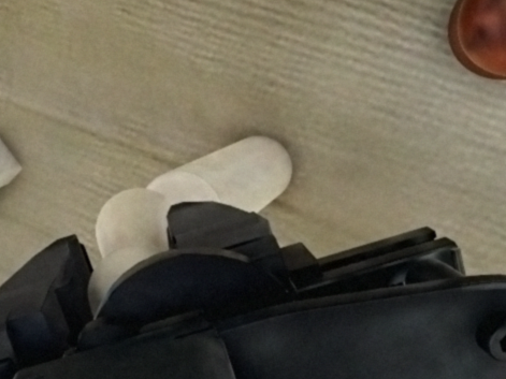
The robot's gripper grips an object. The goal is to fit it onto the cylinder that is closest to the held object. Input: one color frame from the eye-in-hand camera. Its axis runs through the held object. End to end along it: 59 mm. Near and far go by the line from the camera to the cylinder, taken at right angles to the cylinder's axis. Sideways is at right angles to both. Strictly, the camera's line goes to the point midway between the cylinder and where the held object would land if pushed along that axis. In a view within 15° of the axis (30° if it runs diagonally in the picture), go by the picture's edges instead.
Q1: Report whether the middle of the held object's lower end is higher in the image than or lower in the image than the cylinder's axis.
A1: Higher

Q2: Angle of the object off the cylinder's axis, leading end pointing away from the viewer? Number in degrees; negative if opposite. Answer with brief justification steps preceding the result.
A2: Leading end at (139, 229)
20 mm back along its center line: (138, 251)
If it were straight, that would be at (103, 250)
The difference has a component of 25.0 px toward the viewer
At about 3.34 px/mm, that's 25.0 / 3.34 = 7.5 mm
Its rear end leans asin(7.5 / 20) = 22° that way, so its leading end points away from the viewer
Final answer: +22

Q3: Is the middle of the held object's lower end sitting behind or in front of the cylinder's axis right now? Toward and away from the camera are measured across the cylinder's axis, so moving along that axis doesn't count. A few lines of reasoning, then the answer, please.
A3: Leading end at (139, 229), cylinder at (178, 217)
Gap along the axis ≈ 29.0 mm
Pushed straight on, it lands at (179, 206)
Its miss has a component of 6.5 px toward the viewer
Scale that way ≈ 2.81 px/mm
Offset = 6.5 / 2.81 = 2.3 mm
Final answer: In front

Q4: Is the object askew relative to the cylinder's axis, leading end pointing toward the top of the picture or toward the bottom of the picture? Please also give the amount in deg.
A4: 14° up
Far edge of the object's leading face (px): (105, 254)
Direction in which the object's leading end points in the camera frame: [0.06, -0.27, 0.96]
